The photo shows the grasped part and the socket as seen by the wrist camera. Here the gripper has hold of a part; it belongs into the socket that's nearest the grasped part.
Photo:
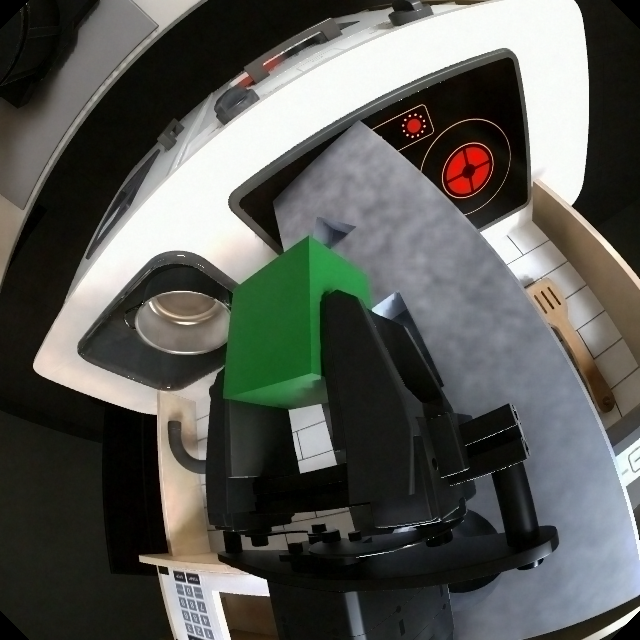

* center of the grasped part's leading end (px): [327, 345]
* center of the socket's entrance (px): [374, 362]
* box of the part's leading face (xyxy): [290, 275, 380, 409]
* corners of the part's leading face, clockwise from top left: [290, 314], [367, 275], [380, 390], [290, 409]
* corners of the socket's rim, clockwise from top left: [322, 343], [397, 289], [444, 385], [348, 434]
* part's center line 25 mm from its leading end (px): [266, 322]
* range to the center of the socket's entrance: 11.6 cm
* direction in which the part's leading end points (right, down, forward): [0.68, 0.31, 0.66]
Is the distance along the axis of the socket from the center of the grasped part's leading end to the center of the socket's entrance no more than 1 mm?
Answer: no
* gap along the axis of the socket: 25.6 mm
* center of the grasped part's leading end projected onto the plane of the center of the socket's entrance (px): [369, 361]
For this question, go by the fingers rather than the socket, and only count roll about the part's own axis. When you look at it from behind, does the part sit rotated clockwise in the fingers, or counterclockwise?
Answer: clockwise
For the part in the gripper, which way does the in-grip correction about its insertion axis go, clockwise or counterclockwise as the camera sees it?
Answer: counterclockwise
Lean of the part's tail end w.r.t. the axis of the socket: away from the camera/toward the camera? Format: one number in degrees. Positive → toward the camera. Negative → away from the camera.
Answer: -1
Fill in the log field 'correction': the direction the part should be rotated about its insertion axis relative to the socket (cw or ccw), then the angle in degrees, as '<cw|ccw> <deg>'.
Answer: ccw 15
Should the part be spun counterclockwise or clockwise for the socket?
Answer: Counterclockwise
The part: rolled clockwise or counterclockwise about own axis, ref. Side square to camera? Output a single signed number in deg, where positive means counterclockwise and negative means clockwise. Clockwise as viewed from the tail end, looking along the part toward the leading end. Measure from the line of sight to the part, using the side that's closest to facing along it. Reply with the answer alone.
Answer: 31
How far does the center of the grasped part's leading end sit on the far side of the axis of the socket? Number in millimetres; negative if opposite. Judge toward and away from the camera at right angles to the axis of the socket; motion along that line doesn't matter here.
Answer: 2.3
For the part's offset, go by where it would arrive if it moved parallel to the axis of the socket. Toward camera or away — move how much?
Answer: 2.3 mm toward the camera.
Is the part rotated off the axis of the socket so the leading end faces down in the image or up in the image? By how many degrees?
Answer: 0°
